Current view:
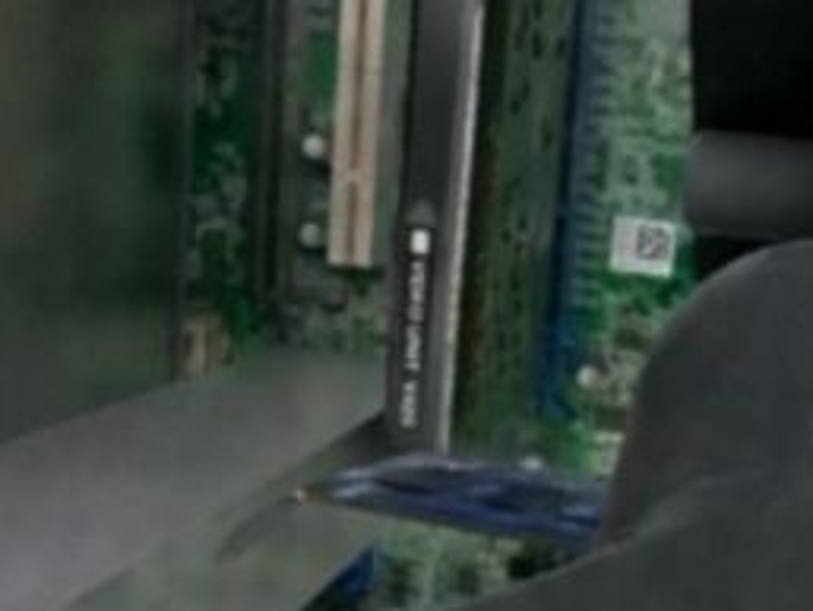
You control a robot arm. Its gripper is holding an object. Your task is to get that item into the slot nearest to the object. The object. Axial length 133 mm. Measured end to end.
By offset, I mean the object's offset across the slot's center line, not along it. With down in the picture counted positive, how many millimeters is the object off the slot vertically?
-9 mm

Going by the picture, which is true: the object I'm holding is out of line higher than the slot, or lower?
higher

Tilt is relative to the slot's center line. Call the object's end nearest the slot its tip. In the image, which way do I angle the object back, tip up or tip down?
Tip down

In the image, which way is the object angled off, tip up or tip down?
Tip up

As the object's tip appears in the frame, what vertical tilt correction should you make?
Tip tilted down

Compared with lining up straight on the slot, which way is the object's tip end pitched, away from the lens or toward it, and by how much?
Away from the lens, 15.8°

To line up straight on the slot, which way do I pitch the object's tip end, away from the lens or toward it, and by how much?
Toward the lens, 15.8°
